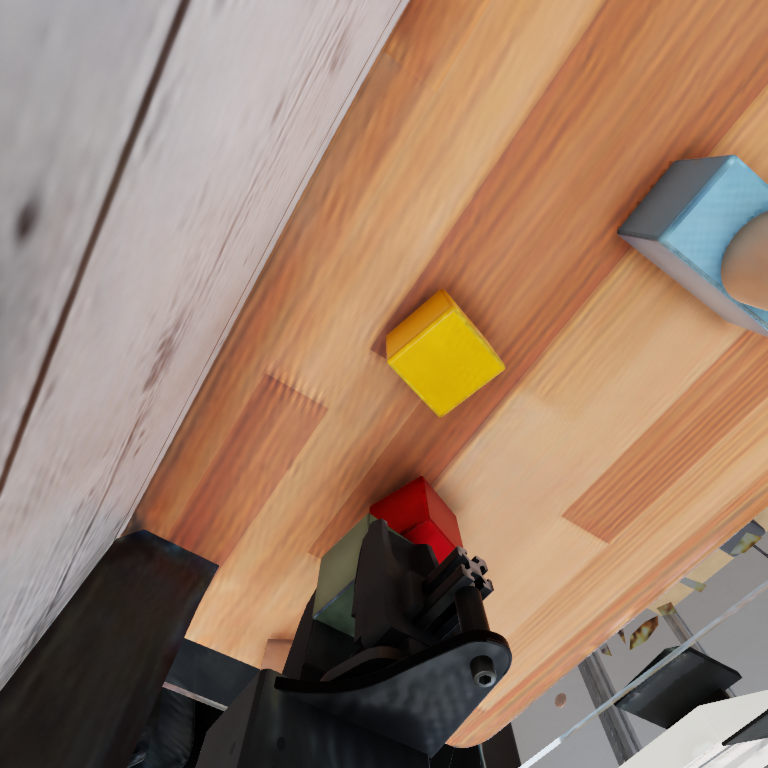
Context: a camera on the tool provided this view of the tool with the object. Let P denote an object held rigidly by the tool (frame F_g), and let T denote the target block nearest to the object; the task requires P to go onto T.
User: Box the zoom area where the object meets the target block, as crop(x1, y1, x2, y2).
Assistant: crop(190, 410, 510, 730)
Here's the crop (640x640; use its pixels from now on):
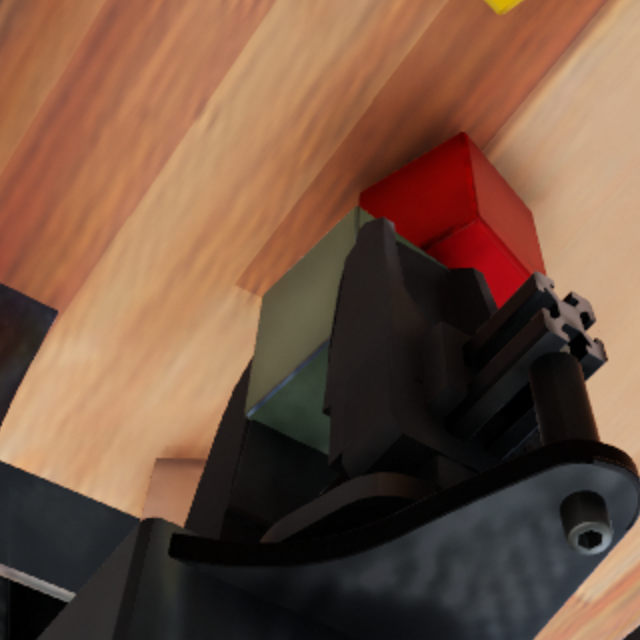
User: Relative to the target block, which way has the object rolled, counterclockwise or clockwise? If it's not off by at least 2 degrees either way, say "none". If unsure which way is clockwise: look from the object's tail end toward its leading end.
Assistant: counterclockwise
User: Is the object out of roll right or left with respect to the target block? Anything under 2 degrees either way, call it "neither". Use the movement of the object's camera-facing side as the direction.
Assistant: left
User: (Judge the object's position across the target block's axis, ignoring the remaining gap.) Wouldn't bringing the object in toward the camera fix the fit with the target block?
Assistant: No
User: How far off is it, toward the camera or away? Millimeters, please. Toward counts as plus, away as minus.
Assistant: +7 mm
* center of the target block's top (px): (455, 297)
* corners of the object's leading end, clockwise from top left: (261, 294), (357, 201), (470, 281), (373, 366)
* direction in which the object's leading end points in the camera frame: [-0.02, -0.38, 0.93]
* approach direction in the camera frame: [-0.01, -0.39, 0.92]
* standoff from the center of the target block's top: 4 mm
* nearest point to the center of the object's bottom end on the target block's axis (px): (457, 312)
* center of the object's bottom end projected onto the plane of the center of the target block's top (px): (365, 273)
